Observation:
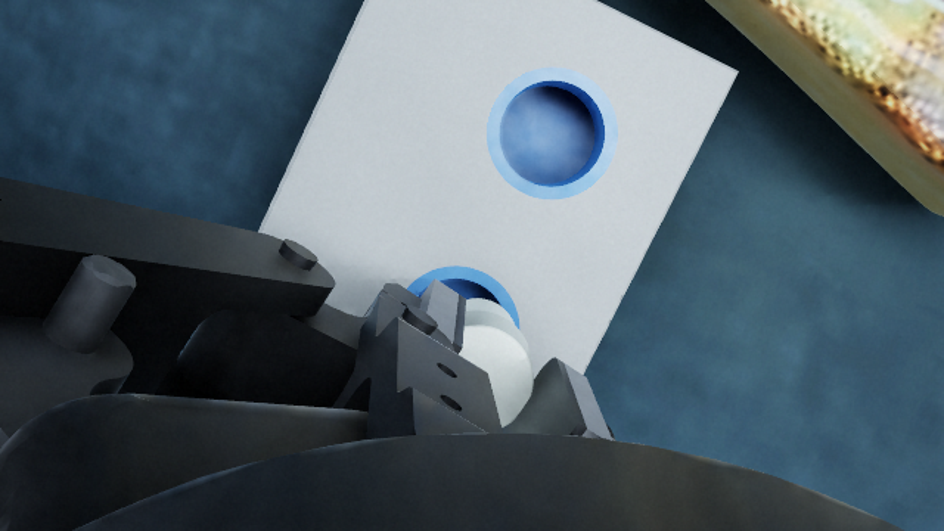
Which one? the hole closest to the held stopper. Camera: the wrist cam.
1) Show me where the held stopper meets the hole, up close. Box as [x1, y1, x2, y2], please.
[340, 160, 620, 440]
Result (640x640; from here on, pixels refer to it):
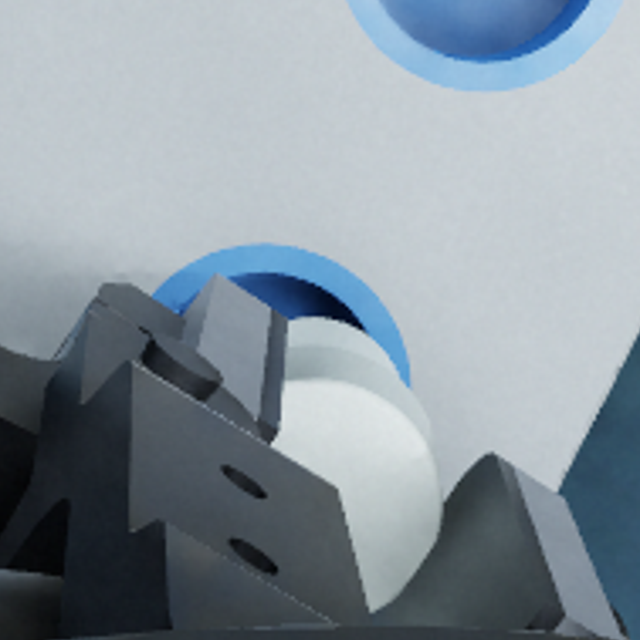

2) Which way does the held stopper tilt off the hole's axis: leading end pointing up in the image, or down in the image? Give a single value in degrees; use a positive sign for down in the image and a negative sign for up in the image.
-4

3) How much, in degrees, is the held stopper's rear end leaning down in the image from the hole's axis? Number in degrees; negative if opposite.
4

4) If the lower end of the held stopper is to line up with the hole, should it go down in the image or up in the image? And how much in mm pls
down, 0.5 mm

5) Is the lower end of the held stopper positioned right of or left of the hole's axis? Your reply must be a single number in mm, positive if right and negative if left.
4.7

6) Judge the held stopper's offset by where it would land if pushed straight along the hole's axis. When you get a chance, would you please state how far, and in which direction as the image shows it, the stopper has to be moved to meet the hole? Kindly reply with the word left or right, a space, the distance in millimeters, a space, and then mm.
left 4.7 mm

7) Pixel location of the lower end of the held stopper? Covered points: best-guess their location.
[312, 402]

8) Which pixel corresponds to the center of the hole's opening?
[264, 388]

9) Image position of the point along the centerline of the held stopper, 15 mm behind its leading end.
[312, 450]

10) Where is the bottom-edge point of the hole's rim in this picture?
[264, 503]

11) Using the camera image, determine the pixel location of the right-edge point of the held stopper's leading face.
[403, 403]

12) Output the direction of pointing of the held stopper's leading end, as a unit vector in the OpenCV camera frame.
[0.01, -0.20, 0.98]

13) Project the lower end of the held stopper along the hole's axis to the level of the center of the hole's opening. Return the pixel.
[313, 384]

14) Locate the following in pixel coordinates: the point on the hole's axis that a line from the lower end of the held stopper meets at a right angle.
[261, 407]

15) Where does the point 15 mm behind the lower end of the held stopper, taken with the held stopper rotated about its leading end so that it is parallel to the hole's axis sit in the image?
[312, 437]
